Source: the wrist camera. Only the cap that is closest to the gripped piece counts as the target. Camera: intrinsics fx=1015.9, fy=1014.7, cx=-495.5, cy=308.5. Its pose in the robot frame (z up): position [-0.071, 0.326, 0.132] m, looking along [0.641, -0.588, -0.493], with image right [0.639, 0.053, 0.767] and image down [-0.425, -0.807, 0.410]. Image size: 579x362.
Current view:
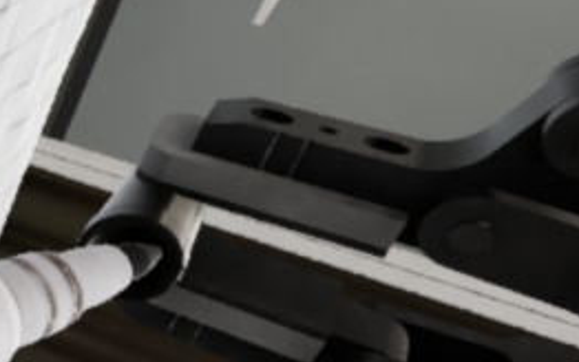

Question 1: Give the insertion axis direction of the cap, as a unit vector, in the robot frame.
[1.00, 0.00, -0.01]

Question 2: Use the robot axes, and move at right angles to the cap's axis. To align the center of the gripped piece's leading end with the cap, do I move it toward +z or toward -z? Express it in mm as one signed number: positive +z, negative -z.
-3.7

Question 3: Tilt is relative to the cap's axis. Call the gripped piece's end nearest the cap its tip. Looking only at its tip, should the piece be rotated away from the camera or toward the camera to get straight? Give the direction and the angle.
Away from the camera, 13°

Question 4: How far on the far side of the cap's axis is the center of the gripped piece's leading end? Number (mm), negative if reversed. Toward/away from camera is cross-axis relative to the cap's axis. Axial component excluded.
-15.2

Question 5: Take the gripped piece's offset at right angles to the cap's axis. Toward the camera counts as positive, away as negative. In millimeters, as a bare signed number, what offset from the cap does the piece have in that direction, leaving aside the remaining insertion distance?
15.2

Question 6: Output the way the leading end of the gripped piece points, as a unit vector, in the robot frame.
[0.85, 0.17, 0.50]

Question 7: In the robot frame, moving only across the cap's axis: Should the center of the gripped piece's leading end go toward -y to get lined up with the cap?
yes

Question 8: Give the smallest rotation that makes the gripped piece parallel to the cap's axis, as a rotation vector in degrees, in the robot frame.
[0, 31, -10]
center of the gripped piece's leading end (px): (158, 251)
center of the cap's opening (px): (126, 260)
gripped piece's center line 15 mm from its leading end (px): (70, 281)
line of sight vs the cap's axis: 26°
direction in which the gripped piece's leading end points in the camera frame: [0.93, -0.30, 0.20]
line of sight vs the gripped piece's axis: 47°
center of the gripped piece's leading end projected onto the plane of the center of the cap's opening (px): (191, 189)
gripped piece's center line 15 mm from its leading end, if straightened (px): (133, 295)
